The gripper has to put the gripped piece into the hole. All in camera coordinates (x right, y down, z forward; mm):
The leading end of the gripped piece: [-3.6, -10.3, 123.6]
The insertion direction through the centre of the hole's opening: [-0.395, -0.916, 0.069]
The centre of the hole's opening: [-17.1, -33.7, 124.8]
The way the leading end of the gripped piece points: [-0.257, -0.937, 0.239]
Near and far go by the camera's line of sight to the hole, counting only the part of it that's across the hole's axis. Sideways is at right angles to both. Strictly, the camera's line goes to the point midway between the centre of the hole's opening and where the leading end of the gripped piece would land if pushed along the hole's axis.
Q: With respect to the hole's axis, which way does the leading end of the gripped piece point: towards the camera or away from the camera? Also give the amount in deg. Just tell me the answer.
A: away, 10°

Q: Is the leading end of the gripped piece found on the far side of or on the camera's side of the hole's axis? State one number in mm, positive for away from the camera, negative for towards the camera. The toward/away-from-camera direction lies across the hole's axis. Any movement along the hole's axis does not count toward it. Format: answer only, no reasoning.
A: +0.6

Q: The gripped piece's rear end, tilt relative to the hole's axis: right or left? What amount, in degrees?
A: left, 8°

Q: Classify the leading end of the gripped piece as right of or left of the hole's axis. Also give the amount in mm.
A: right, 3.1 mm
